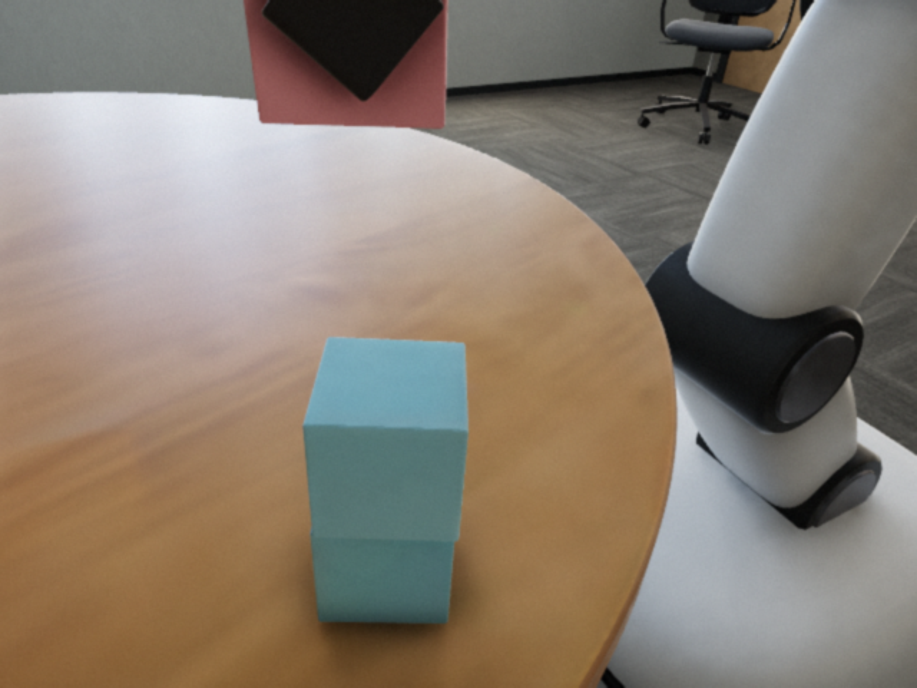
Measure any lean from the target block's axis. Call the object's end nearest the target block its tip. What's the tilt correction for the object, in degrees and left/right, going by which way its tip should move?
2° left

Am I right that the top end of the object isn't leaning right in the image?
Yes

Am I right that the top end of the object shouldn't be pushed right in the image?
No

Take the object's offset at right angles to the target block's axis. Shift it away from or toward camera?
Toward

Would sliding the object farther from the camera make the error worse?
Yes

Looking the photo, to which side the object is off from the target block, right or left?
Left

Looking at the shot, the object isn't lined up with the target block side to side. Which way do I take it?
Right

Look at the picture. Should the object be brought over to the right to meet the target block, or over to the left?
right
